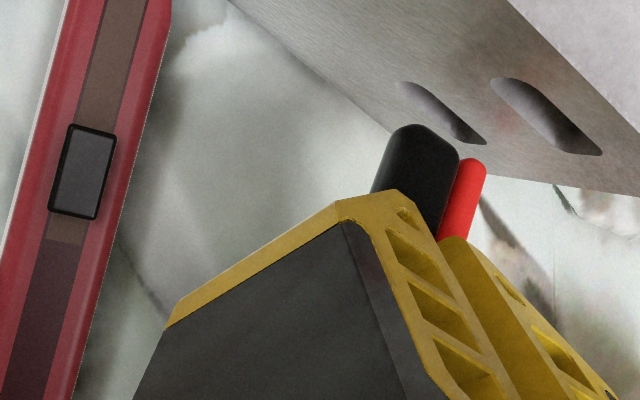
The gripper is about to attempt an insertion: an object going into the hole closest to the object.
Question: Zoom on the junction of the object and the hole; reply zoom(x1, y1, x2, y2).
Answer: zoom(350, 50, 590, 290)
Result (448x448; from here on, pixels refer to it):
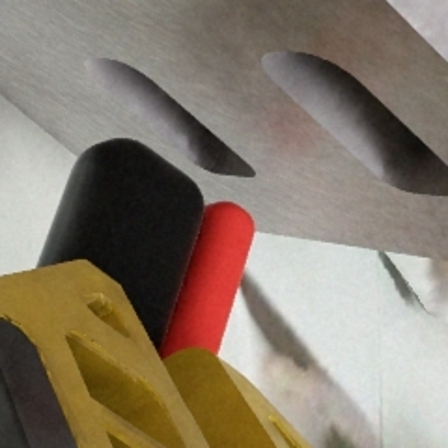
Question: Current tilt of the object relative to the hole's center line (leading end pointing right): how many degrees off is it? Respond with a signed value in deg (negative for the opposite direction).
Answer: -11.7
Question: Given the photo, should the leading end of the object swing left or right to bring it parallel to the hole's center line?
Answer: right
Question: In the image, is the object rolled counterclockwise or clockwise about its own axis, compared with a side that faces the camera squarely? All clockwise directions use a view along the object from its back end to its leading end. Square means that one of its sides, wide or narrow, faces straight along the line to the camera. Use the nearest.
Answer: clockwise
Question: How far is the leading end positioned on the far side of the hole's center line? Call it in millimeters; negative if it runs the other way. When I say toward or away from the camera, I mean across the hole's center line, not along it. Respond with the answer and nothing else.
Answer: -0.9
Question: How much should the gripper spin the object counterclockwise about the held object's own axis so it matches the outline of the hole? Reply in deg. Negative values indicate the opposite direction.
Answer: -0.3
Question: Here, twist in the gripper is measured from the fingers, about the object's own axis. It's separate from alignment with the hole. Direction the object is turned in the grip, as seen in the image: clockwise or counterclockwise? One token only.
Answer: counterclockwise
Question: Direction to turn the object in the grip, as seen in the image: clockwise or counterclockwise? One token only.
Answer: clockwise
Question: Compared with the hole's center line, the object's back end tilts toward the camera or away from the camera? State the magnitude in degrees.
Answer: 13.5° toward
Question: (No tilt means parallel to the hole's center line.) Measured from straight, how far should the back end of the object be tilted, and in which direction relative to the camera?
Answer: 13.5°, away from the camera
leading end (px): (171, 178)
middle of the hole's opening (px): (167, 118)
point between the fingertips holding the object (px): (102, 336)
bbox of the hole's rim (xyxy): [84, 57, 254, 177]
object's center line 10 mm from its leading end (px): (143, 262)
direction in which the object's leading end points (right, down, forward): [0.34, -0.87, 0.36]
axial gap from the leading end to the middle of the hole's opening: 5.4 mm
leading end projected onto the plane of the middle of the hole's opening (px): (198, 134)
